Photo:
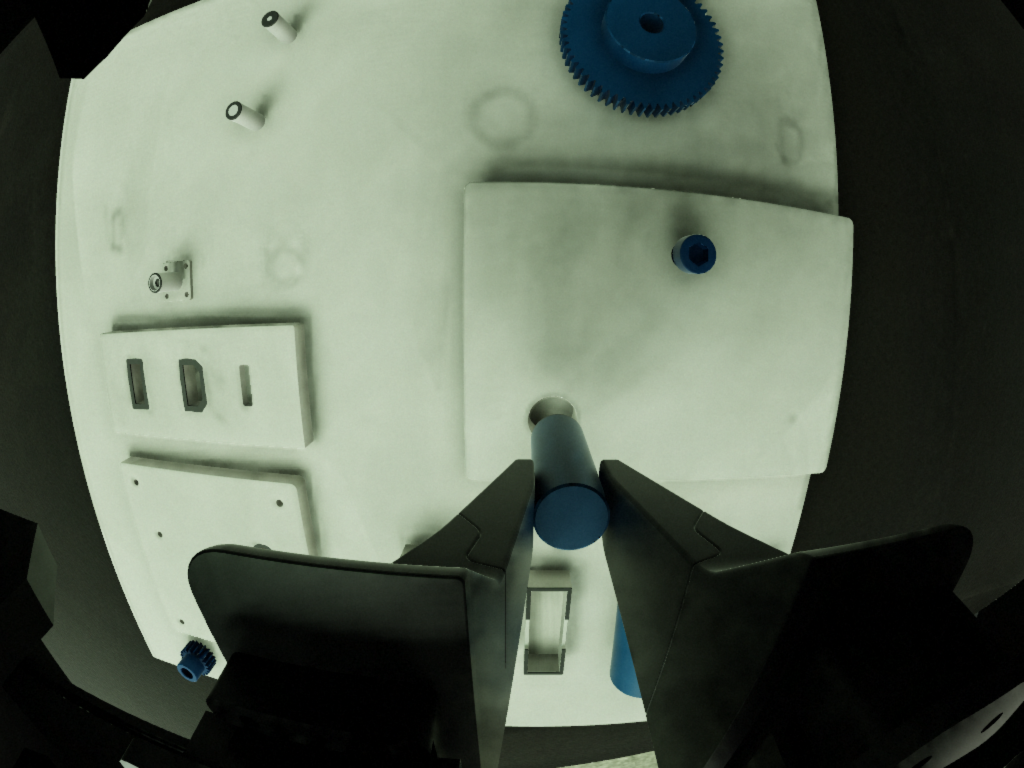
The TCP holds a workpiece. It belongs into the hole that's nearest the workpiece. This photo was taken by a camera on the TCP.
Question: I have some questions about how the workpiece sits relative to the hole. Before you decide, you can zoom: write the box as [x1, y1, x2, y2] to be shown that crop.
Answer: [470, 360, 690, 580]
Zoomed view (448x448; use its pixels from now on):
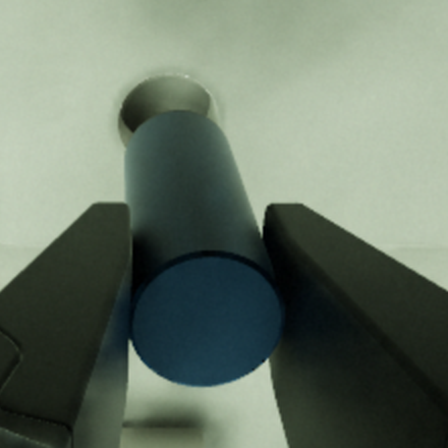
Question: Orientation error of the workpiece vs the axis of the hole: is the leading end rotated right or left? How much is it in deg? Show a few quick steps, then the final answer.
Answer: Leading end at (177, 160)
30 mm back along its center line: (193, 244)
If it were straight, that would be at (195, 245)
The difference has a component of 1.7 px left
At about 8.44 px/mm, that's 1.7 / 8.44 = 0.2 mm
Its rear end leans asin(0.2 / 30) = 0° that way
Answer: 0 deg
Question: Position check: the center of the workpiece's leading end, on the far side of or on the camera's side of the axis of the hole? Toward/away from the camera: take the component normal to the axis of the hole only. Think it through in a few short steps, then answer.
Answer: Leading end at (177, 160), hole at (168, 122)
Gap along the axis ≈ 24.7 mm
Pushed straight in, it lands at (168, 112)
Its miss has a component of 10.1 px towards the camera
Scale that way ≈ 5.54 px/mm
Offset = 10.1 / 5.54 = 1.8 mm
Answer: camera's side
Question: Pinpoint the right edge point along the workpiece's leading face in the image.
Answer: (230, 149)
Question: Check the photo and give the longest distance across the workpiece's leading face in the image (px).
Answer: 108 px
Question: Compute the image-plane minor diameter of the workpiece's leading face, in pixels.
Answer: 101 px
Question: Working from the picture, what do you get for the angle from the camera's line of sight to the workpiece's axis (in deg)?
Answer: 20 deg
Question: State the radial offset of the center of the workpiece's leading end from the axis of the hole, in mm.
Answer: 1.8 mm
